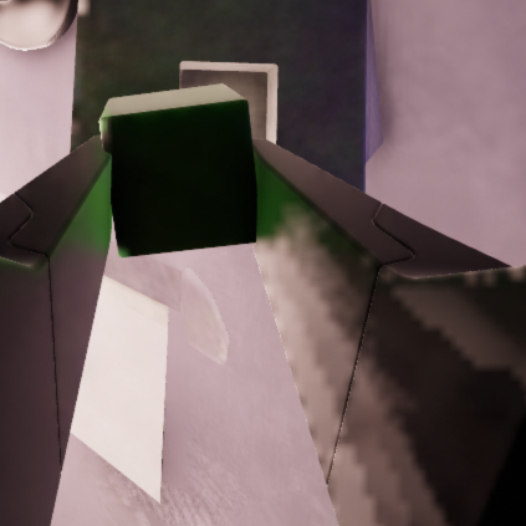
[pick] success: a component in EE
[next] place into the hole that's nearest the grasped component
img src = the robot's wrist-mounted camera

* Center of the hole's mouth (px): [227, 110]
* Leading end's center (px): [173, 147]
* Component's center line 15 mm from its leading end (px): [177, 164]
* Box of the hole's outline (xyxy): [176, 61, 278, 161]
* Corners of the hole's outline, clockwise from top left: [179, 61], [278, 64], [275, 161], [176, 156]

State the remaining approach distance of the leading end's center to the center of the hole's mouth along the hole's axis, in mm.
Can't tell exactly from nearly end-on: about 25 to 41 mm. A look from the side would settle it.
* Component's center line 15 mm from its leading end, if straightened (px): [173, 148]

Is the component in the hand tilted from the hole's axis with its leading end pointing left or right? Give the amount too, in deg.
3° left

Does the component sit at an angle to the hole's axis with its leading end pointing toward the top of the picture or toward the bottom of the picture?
Up

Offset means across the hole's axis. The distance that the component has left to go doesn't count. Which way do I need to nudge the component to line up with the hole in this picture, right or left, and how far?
Right, 15 mm

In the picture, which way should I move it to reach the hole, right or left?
right

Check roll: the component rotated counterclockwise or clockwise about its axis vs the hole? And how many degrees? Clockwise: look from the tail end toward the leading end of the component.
10° counterclockwise

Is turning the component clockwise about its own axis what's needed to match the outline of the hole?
Yes

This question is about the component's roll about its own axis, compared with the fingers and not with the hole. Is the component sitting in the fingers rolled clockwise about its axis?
No

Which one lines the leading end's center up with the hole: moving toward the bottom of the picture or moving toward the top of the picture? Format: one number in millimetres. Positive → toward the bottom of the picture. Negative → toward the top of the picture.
-10

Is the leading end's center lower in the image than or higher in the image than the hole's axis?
Lower
